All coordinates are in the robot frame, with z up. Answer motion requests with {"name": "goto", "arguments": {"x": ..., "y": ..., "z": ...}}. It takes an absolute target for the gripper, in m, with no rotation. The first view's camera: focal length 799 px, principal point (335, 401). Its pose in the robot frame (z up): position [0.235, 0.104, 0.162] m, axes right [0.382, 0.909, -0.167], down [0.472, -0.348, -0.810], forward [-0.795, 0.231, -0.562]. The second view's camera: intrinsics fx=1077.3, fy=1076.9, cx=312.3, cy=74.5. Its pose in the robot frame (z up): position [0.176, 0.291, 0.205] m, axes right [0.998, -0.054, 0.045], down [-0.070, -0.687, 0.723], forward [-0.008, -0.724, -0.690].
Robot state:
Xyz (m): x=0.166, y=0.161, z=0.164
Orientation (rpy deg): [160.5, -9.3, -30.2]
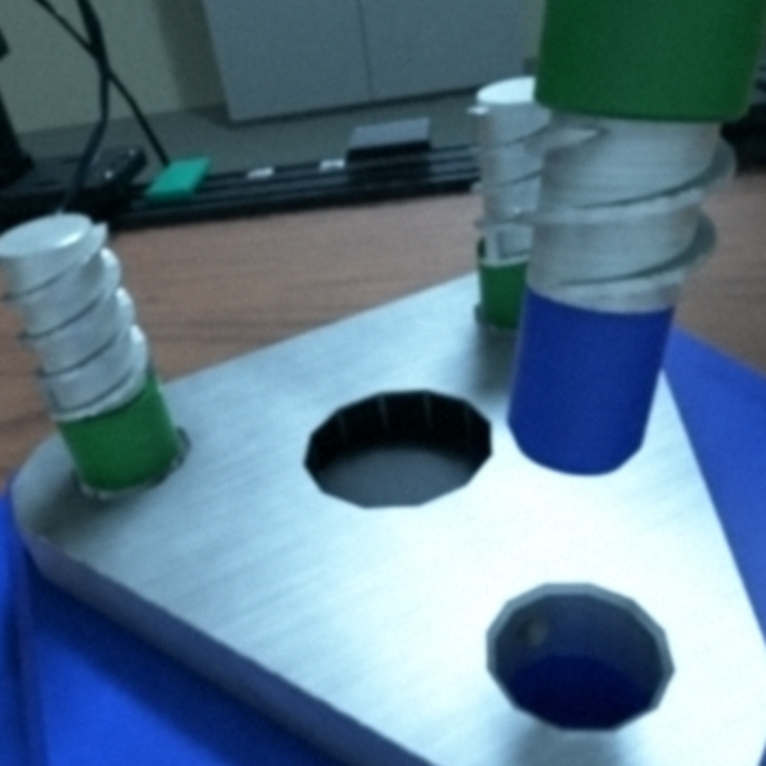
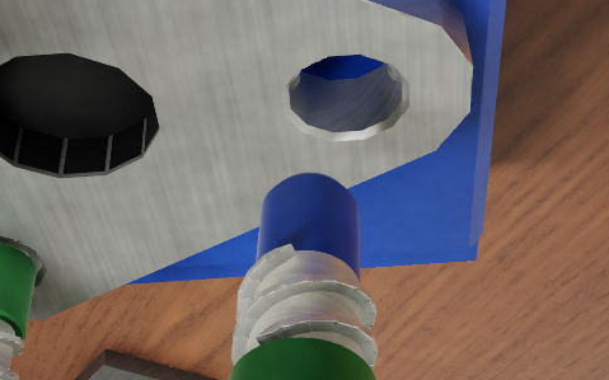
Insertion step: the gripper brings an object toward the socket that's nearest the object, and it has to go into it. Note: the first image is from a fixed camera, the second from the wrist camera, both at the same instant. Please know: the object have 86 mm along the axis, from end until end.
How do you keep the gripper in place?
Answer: {"name": "goto", "arguments": {"x": 0.166, "y": 0.161, "z": 0.164}}
